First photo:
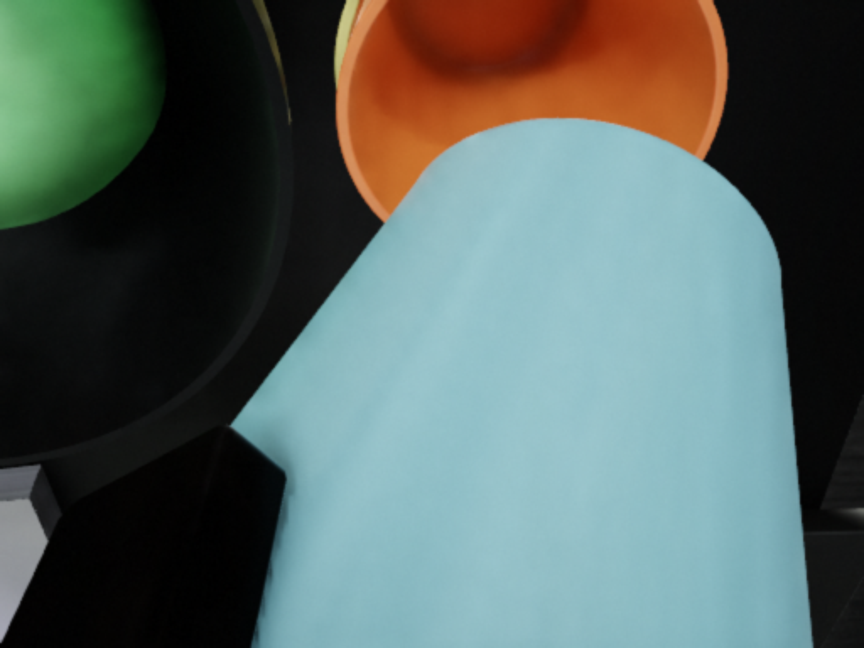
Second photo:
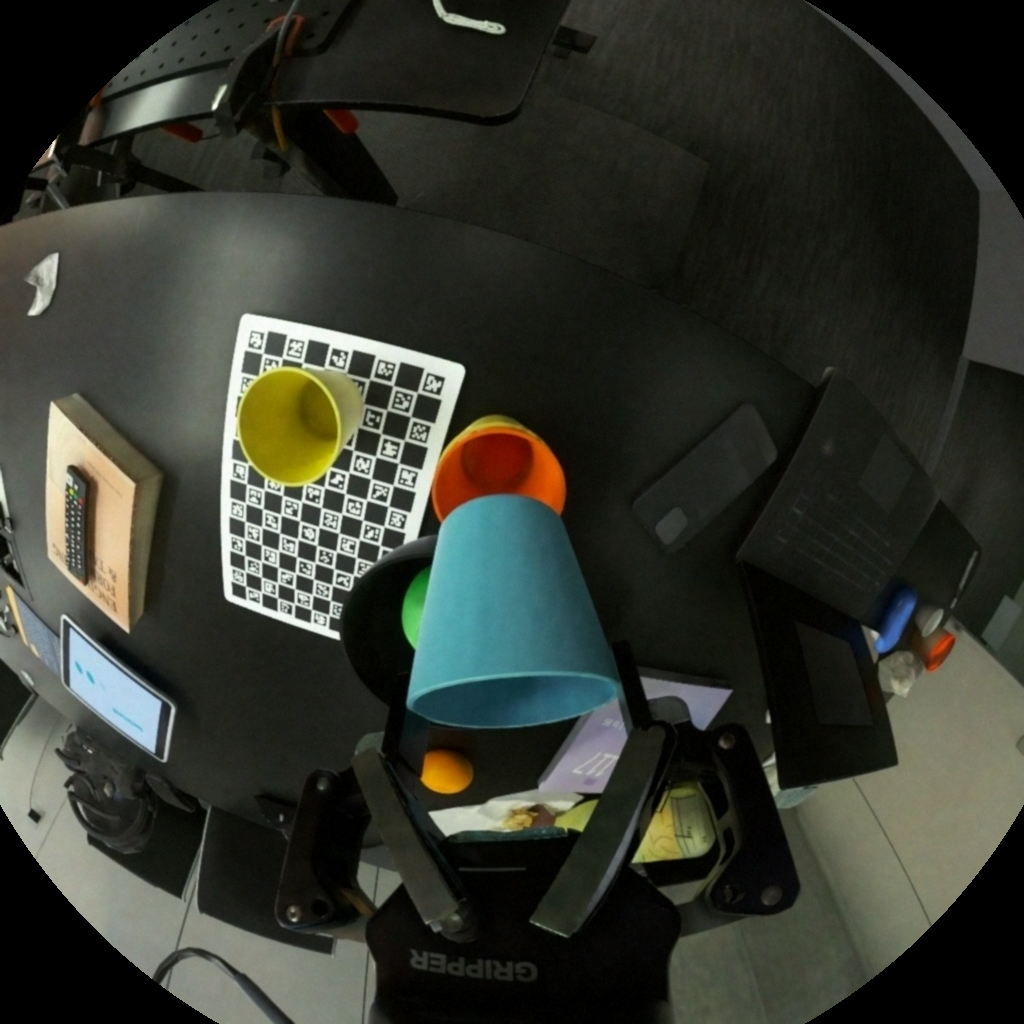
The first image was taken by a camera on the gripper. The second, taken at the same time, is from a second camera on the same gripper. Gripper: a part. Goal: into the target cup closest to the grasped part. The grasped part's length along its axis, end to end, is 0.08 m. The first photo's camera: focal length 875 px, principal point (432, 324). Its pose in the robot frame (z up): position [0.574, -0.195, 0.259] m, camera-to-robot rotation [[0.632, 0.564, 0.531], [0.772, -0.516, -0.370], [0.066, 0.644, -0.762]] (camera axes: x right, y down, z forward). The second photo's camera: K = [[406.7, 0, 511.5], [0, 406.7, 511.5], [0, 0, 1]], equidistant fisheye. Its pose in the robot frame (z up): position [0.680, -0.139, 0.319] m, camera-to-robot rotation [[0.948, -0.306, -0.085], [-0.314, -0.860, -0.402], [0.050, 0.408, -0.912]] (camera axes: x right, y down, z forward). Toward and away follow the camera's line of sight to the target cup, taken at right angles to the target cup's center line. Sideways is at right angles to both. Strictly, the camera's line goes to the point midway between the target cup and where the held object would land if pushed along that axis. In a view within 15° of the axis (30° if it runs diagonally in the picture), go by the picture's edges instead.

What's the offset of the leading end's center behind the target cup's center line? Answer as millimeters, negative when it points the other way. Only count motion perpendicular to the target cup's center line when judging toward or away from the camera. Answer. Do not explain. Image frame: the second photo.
0.0
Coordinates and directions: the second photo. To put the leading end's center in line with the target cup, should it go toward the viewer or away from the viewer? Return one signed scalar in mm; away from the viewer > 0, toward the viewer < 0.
0.0
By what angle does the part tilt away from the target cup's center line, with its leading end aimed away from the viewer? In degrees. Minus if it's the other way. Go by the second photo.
-24
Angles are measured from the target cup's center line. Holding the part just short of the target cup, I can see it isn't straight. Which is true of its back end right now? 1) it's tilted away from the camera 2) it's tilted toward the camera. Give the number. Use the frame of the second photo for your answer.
1
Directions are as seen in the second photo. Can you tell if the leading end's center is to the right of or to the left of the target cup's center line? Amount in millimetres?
0.2 mm right
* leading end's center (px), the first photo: (582, 266)
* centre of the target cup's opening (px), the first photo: (532, 116)
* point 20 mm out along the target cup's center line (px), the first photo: (549, 167)
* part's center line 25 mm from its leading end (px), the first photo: (544, 392)
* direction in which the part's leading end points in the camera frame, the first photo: [0.32, -0.74, 0.60]
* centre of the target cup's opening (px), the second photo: (499, 494)
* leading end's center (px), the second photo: (501, 534)
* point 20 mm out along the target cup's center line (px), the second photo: (499, 508)
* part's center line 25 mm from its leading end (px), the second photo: (505, 580)
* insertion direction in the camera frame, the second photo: [-0.05, -0.41, 0.91]
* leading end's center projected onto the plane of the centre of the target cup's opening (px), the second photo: (499, 494)
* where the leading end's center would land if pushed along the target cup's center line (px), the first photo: (532, 116)
